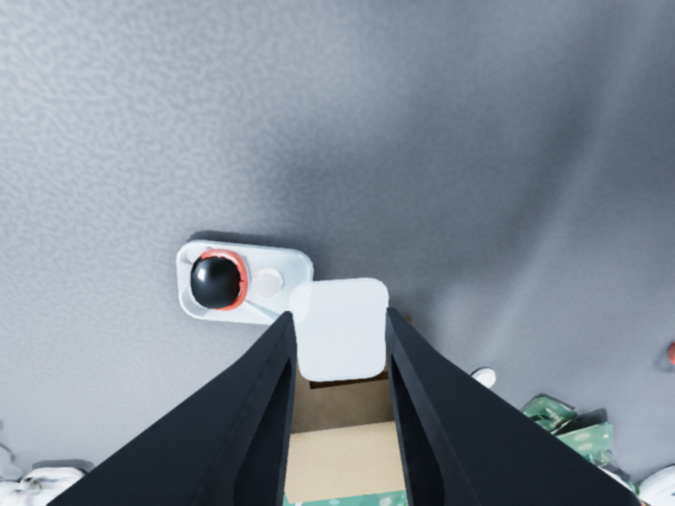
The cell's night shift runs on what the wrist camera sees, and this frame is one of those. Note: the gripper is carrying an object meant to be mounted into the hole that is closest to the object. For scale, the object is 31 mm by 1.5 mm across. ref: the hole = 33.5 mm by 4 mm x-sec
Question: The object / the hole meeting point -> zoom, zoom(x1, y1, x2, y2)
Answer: zoom(250, 240, 460, 450)
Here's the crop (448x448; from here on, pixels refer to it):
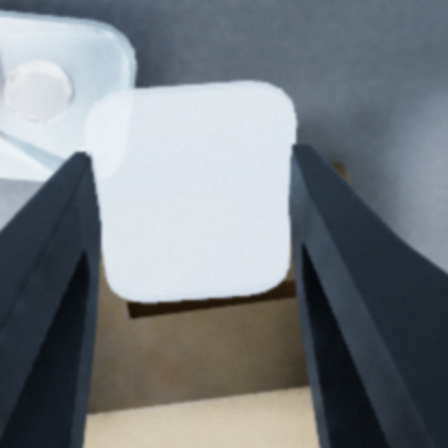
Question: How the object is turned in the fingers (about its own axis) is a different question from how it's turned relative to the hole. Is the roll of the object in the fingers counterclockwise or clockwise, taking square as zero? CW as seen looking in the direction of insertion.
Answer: Counterclockwise
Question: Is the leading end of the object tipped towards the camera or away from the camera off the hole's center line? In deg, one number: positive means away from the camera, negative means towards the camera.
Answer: 8
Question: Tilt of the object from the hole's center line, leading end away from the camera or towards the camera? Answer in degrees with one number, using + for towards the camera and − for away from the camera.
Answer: -8
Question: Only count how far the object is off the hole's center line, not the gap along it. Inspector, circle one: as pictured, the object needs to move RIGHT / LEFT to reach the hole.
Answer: Right
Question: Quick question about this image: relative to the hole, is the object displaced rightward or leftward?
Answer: It's displaced leftward.
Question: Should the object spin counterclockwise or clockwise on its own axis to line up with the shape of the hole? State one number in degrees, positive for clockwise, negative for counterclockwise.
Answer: 1
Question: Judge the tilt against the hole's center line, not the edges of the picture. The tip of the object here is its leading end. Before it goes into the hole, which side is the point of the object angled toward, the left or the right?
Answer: It's angled toward the left.
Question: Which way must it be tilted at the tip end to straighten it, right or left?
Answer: right
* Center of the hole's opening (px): [219, 298]
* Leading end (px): [199, 295]
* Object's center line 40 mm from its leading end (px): [190, 125]
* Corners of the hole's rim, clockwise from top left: [126, 302], [311, 277], [315, 294], [125, 319]
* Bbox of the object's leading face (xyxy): [127, 286, 271, 304]
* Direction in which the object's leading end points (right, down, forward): [0.04, 0.82, 0.57]
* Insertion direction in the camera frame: [0.14, 0.88, 0.45]
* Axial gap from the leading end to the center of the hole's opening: 2 mm
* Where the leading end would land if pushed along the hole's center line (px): [200, 301]
